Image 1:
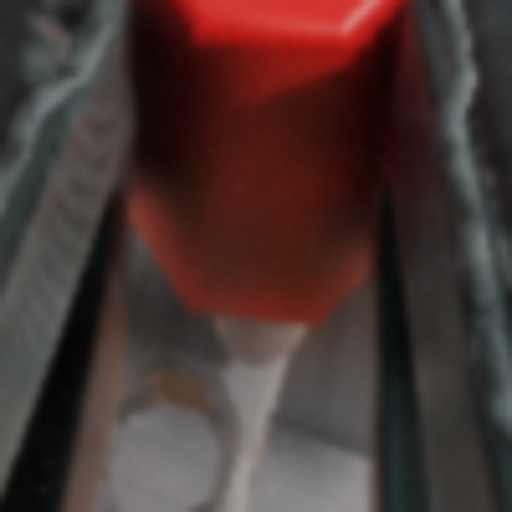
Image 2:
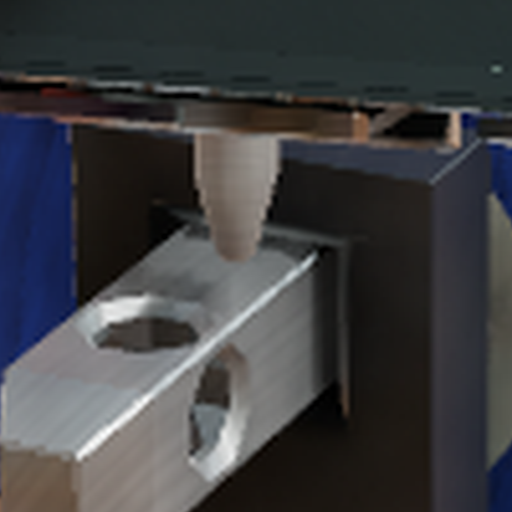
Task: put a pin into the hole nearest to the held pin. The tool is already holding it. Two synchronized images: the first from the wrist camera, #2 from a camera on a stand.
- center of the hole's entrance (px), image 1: (163, 441)
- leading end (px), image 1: (259, 344)
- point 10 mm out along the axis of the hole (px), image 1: (160, 403)
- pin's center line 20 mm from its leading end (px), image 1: (267, 209)
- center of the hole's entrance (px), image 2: (145, 324)
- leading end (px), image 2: (235, 258)
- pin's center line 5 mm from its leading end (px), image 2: (235, 187)
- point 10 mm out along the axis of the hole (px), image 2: (142, 187)
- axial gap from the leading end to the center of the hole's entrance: 3.4 mm
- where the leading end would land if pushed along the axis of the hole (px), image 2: (236, 305)
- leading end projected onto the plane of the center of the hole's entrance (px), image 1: (258, 358)
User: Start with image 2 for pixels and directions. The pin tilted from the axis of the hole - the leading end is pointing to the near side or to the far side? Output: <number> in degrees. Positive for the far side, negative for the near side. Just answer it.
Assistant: -5
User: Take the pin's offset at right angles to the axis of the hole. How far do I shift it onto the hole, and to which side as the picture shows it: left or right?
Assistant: 6.2 mm to the left
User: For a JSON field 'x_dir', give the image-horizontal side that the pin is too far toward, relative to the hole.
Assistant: right
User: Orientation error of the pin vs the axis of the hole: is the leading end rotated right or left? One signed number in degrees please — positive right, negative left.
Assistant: -1
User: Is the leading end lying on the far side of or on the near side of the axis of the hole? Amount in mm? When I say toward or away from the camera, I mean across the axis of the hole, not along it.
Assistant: 2.9 mm to the far side
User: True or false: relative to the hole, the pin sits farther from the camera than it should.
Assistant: True
